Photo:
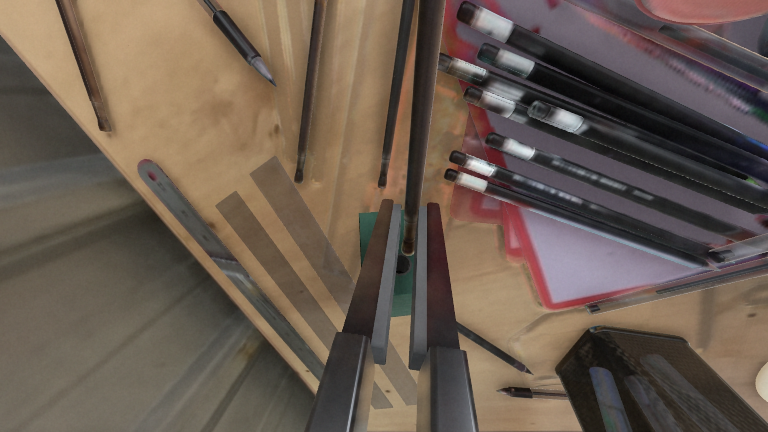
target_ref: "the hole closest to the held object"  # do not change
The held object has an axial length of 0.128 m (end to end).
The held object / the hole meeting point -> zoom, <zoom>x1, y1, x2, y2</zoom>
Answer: <zoom>360, 180, 460, 280</zoom>
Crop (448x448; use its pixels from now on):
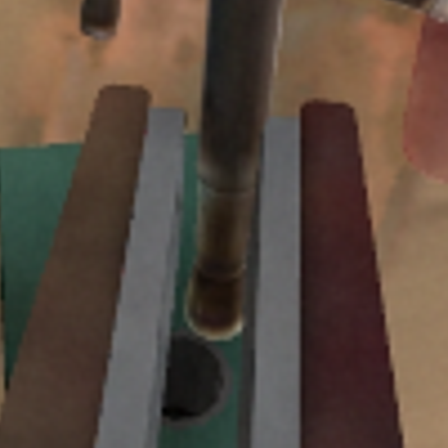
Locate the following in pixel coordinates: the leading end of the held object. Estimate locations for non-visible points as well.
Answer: (215, 316)
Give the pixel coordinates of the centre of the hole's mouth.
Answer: (178, 377)
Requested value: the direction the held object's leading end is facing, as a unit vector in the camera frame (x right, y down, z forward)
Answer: [0.01, 0.76, 0.65]
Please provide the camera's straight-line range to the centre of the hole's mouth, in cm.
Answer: 10.8 cm
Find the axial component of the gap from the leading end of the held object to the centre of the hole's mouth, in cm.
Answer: 0.97
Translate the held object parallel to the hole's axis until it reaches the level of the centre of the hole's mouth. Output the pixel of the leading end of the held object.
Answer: (207, 361)
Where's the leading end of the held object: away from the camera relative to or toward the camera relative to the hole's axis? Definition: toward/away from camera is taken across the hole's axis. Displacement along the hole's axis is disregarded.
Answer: away
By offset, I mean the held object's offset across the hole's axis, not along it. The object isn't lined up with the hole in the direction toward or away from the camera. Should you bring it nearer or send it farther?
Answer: Nearer
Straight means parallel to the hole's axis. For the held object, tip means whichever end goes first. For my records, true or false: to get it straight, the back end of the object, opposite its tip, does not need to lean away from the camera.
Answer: True
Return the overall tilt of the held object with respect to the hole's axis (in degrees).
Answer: 11
